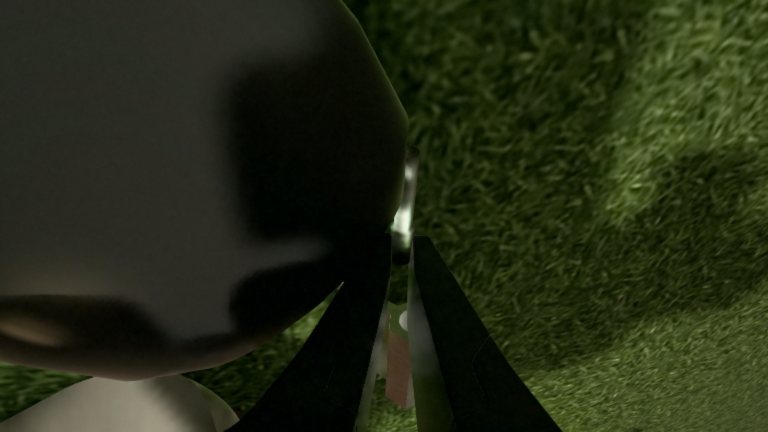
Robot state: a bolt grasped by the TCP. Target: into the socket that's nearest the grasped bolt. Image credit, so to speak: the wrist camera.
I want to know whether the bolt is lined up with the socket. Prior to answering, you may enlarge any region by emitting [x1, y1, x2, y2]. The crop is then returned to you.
[250, 100, 550, 400]
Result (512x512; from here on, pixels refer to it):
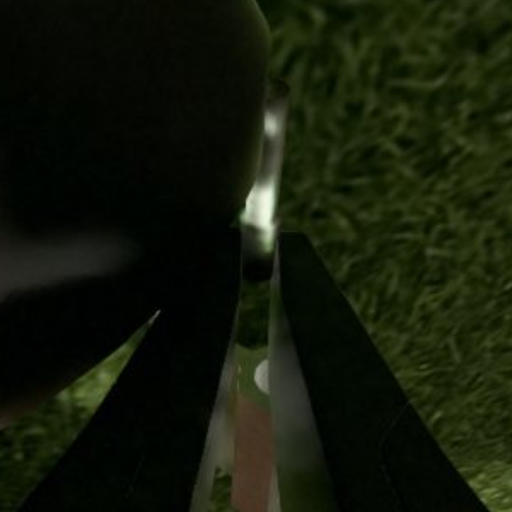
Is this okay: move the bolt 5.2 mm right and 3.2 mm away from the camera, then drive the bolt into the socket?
Yes. It's already straight, so go ahead.
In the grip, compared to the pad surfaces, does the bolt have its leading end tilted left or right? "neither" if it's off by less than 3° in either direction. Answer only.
neither
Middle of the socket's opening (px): (279, 377)
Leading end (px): (256, 266)
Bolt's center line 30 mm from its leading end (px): (271, 95)
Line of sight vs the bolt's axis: 44°
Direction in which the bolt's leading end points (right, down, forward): [-0.04, 0.75, 0.67]
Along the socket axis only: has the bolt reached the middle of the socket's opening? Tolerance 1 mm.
No
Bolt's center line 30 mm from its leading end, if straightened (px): (268, 93)
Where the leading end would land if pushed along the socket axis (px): (248, 389)
